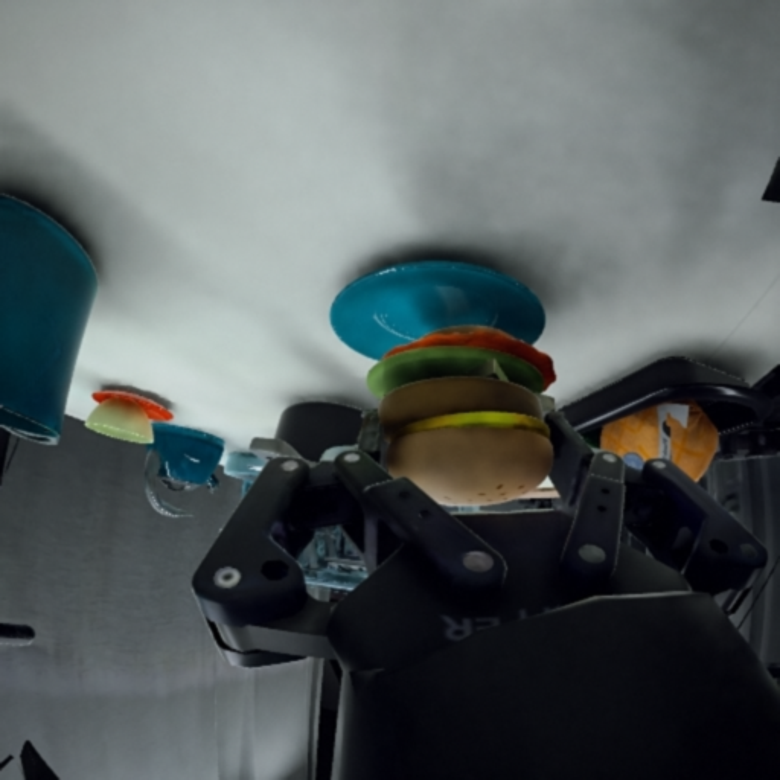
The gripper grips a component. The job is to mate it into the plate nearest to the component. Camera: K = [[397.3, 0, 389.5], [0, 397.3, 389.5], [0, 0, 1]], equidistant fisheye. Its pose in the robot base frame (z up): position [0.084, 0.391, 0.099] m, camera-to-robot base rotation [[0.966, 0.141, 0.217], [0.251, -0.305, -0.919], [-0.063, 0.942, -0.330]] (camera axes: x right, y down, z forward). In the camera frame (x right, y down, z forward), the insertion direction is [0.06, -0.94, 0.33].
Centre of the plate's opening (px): (436, 330)
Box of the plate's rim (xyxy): [335, 269, 539, 369]
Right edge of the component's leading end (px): (520, 351)
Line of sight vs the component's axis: 63 degrees
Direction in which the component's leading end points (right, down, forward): [0.04, -0.93, 0.37]
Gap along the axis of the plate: 11.5 mm
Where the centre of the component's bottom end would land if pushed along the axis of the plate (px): (465, 329)
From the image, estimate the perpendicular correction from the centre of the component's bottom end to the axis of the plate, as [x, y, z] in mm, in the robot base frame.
[-11.5, -6.2, 0.0]
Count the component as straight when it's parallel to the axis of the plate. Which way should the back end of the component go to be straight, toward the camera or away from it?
Away from the camera, by 2°.
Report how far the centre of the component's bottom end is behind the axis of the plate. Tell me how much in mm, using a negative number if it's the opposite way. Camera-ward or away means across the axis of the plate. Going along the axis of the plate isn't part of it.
-1.4
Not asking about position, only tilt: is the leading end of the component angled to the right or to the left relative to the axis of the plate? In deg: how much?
Left, 2 degrees
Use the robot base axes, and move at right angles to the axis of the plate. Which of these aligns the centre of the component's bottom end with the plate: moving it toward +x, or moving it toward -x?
-x
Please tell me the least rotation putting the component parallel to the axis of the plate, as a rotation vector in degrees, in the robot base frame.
[3, -1, 0]
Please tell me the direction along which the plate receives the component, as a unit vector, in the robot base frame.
[0.00, 0.00, -1.00]
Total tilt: 3 degrees
